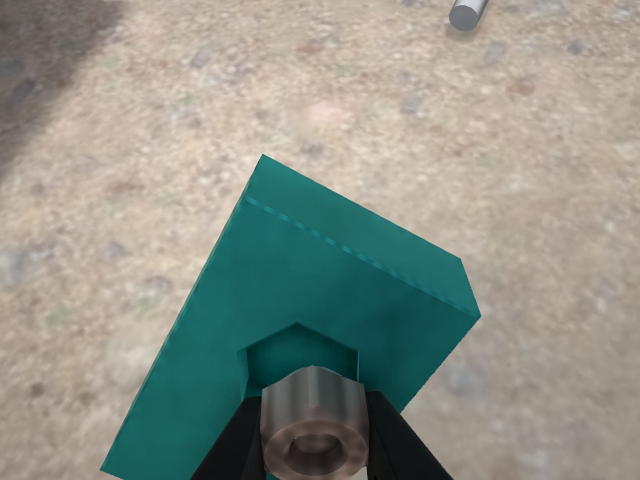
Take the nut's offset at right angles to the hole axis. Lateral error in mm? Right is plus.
3.1 mm
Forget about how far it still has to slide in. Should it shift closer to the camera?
Yes
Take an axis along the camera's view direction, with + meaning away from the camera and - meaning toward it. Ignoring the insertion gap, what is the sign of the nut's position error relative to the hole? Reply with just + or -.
+
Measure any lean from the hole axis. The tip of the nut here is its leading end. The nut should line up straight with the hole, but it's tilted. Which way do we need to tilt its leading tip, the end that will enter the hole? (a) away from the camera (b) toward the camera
a
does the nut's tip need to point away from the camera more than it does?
yes
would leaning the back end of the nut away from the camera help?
no
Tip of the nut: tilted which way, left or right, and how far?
6° to the left
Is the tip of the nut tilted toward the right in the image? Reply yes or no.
no
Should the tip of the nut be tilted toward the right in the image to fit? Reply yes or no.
yes
